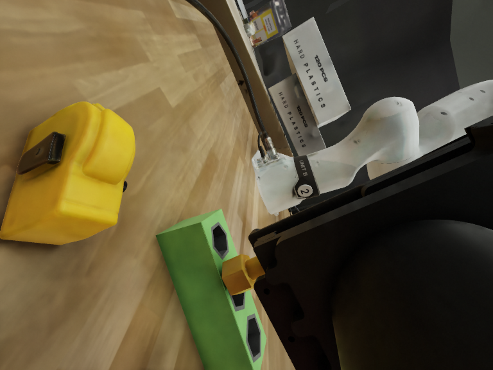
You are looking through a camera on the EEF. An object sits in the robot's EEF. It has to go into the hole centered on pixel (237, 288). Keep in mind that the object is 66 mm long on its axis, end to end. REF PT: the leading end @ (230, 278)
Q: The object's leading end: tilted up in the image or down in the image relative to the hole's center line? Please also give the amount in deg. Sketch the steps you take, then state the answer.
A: Leading end at (230, 278)
20 mm back along its center line: (252, 269)
If it were straight, that would be at (253, 273)
The difference has a component of 4.5 px up in the image
At about 1.38 px/mm, that's 4.5 / 1.38 = 3.3 mm
Its rear end leans asin(3.3 / 20) = 9° that way, so its leading end points down in the image
=> Down, 9 deg
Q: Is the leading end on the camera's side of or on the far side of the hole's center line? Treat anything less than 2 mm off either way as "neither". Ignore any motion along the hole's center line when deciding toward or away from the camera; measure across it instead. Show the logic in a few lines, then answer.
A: Leading end at (230, 278), hole at (237, 288)
Gap along the axis ≈ 4.3 mm
Pushed straight in, it lands at (225, 279)
Its miss has a component of 10.2 px towards the camera
Scale that way ≈ 0.51 px/mm
Offset = 10.2 / 0.51 = 20.0 mm
=> Camera's side
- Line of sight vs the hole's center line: 66 deg
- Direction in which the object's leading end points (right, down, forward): [-0.86, 0.45, 0.23]
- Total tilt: 10 deg
